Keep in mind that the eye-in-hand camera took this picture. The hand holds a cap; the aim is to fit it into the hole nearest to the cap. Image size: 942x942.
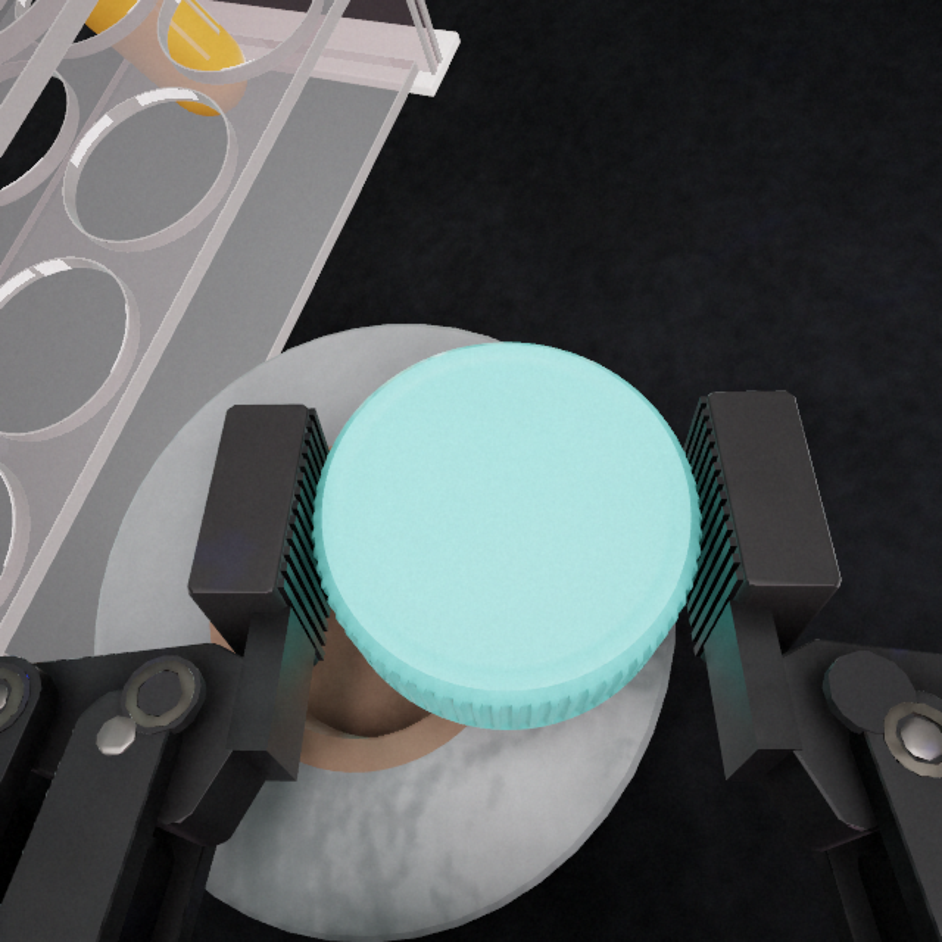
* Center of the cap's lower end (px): (505, 550)
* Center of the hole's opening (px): (360, 593)
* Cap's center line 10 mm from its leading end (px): (504, 516)
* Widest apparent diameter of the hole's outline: 280 px
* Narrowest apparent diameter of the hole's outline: 252 px
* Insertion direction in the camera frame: [0.22, 0.31, 0.92]
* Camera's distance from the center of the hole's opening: 9.8 cm
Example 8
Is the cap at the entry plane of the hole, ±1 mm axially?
No
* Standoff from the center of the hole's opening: 17 mm
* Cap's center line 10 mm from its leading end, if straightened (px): (484, 526)
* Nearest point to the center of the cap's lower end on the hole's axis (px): (302, 567)
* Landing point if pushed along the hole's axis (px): (530, 580)
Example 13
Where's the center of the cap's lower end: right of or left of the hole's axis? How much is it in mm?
22 mm right
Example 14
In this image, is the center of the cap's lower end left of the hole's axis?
No
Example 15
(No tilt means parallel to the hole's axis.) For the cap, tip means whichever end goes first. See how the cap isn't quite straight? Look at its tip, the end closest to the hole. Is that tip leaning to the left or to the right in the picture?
Left
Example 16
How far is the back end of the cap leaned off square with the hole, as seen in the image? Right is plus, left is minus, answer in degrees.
9.9°
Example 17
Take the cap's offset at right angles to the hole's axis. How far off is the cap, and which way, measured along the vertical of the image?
1 mm toward the top
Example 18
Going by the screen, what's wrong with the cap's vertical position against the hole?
It's high
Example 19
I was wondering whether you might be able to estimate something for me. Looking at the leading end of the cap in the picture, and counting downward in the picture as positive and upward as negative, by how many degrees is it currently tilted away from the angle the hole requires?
+4.8°
